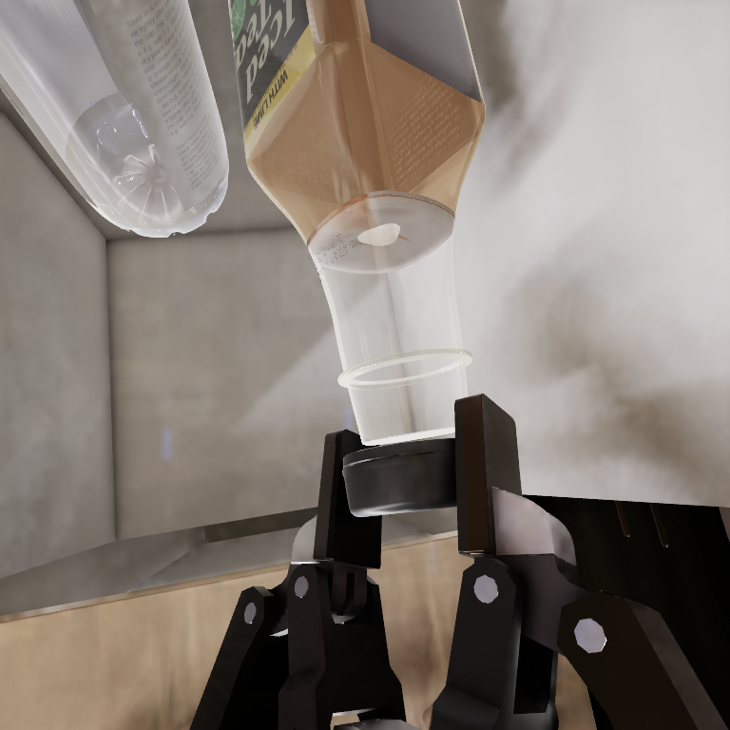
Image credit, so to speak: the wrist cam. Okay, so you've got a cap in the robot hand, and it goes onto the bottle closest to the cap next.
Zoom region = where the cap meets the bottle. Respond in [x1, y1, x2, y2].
[280, 350, 520, 590]
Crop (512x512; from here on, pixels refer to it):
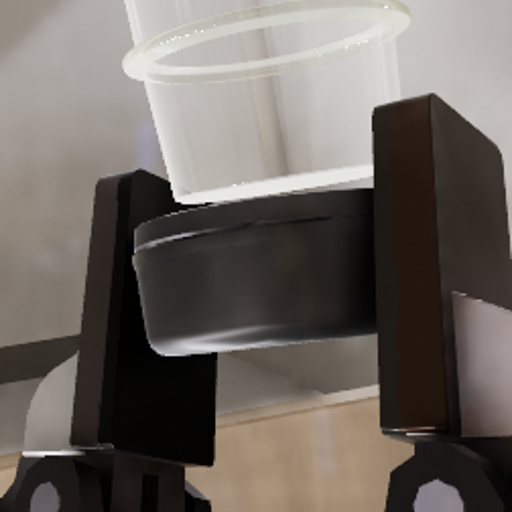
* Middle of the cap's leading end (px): (282, 214)
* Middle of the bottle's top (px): (290, 186)
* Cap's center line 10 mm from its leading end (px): (292, 291)
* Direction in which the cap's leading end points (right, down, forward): [-0.10, -0.95, 0.30]
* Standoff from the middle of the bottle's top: 3 mm
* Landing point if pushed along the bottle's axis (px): (277, 189)
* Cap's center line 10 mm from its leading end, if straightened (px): (295, 291)
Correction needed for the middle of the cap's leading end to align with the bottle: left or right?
Right
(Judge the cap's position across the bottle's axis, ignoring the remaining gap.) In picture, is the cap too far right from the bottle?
No
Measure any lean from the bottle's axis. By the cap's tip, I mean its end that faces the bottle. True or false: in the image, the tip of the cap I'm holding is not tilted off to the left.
True
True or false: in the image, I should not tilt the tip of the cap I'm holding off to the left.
False
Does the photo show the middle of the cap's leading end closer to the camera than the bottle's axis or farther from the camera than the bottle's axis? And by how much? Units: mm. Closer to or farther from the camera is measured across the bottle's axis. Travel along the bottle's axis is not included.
Unclear from this view: somewhere between 14 mm closer and 5 mm farther. A closer look or another angle would help.
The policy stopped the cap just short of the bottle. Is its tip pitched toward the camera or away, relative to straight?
Its tip is pitched away from the camera.
